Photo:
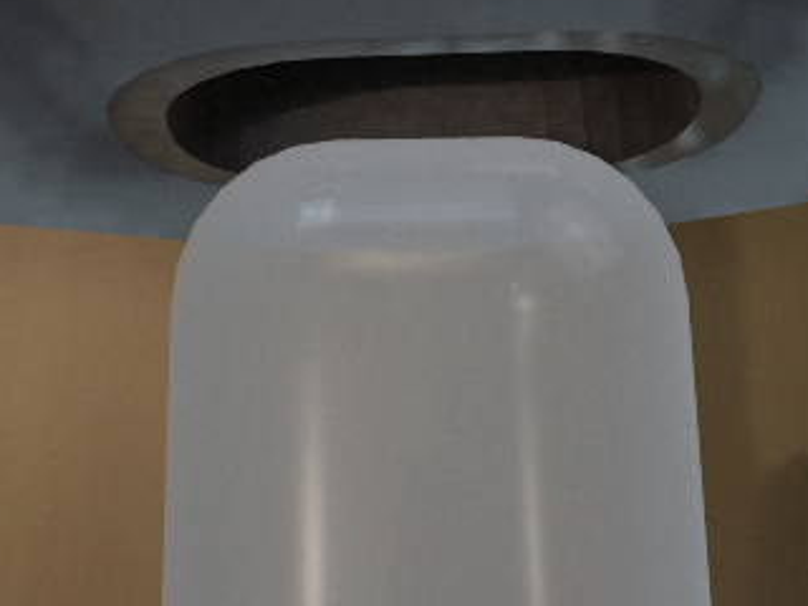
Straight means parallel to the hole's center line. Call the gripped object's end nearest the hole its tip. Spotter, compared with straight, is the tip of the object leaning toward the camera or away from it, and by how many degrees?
Toward the camera, 8°
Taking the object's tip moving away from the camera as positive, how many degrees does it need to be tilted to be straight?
8°
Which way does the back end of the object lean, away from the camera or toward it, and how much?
Away from the camera, 8 degrees.
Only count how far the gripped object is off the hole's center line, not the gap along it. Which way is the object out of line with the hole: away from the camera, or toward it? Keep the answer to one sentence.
It is out of line away from the camera.
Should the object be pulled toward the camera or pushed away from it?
pulled
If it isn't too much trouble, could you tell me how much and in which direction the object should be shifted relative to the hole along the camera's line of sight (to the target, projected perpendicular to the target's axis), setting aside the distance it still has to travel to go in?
1.9 mm toward the camera
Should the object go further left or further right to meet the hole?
right
